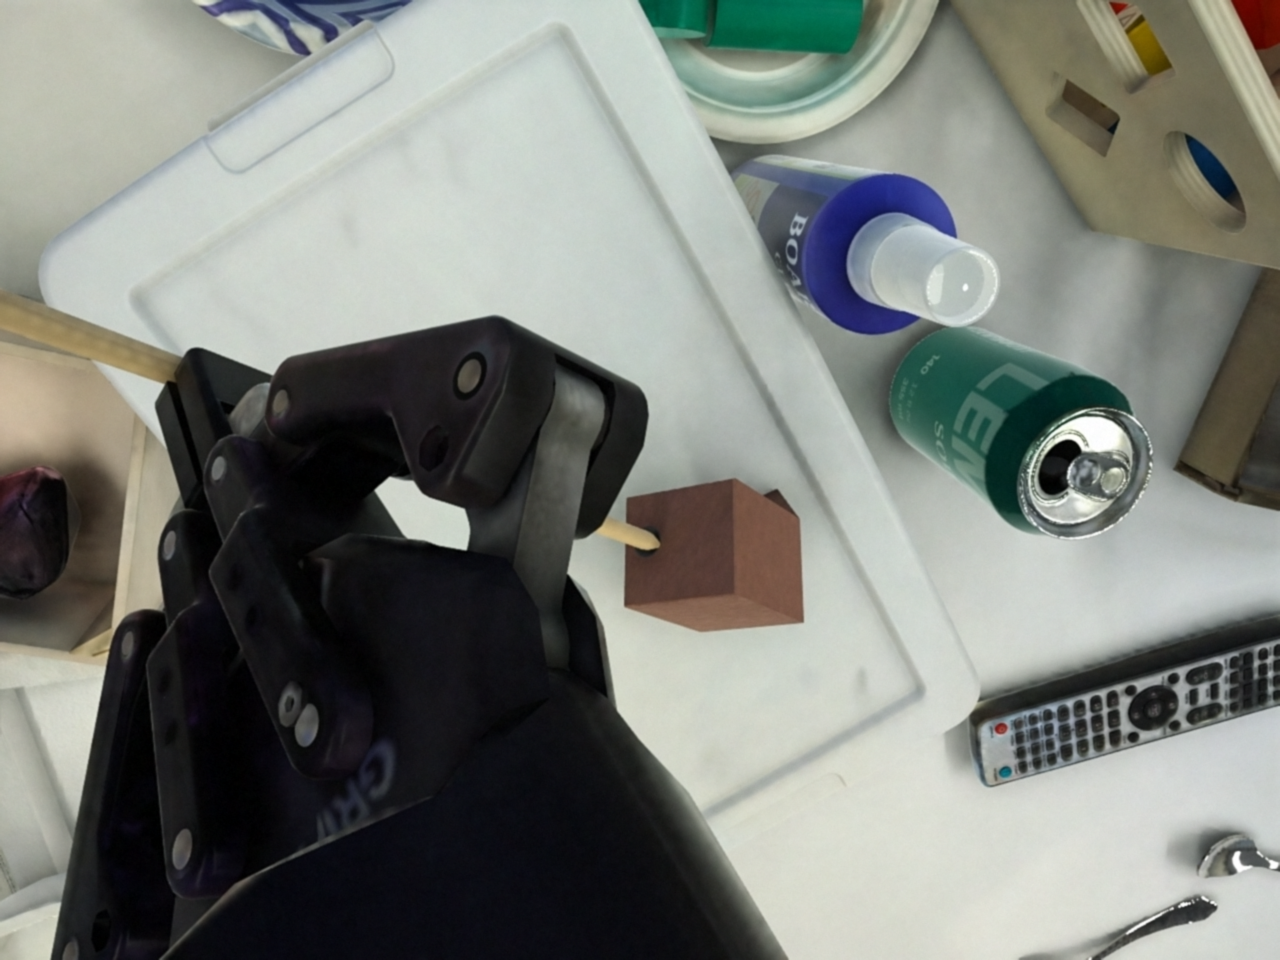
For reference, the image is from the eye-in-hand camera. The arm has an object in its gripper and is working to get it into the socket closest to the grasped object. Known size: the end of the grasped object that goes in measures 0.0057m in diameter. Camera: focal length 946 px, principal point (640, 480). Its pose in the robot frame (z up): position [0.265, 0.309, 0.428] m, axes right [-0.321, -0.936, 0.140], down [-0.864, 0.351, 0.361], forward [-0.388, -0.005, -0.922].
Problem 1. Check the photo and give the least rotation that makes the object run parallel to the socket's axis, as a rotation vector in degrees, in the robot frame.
[7, -5, -5]
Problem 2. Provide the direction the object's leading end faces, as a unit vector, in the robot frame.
[-0.73, -0.53, -0.44]
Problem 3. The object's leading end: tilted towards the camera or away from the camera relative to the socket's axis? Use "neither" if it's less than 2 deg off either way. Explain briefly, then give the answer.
If it were straight, the object would be seen about 35° from end-on
It's seen about 44° from end-on
Its rear end leans 44 - 35 = 9° away from the camera, so its leading end points towards the camera
So: towards
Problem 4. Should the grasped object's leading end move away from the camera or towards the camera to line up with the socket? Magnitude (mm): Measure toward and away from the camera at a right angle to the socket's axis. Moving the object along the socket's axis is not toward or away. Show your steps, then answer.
Leading end at (657, 544), socket at (647, 541)
Gap along the axis ≈ 1.4 mm
Pushed straight in, it lands at (659, 545)
Its miss has a component of 13.4 px towards the camera
Scale that way ≈ 2.66 px/mm
Offset = 13.4 / 2.66 = 5.0 mm
So: away, 5.0 mm
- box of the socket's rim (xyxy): [634, 527, 659, 555]
